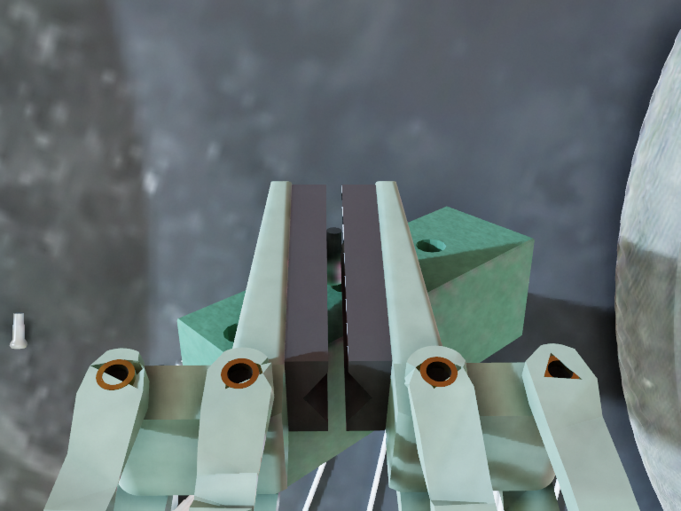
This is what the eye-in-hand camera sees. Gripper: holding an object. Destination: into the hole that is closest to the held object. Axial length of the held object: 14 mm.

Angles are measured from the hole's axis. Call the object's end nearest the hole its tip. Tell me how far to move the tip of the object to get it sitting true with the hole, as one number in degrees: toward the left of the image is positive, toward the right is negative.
-2°

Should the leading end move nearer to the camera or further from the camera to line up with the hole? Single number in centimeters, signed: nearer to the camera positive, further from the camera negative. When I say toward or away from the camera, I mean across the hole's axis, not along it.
-0.51

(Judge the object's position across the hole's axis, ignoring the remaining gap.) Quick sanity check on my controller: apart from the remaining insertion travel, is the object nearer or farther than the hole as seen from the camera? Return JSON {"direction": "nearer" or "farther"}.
{"direction": "nearer"}
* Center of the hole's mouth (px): (346, 284)
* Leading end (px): (332, 280)
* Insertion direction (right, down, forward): [0.00, 0.89, 0.46]
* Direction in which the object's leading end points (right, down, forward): [-0.03, 0.89, 0.46]
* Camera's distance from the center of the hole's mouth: 18.1 cm
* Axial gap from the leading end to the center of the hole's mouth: 0.39 cm
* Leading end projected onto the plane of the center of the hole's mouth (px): (332, 294)
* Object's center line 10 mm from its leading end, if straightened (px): (332, 243)
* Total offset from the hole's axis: 0.61 cm
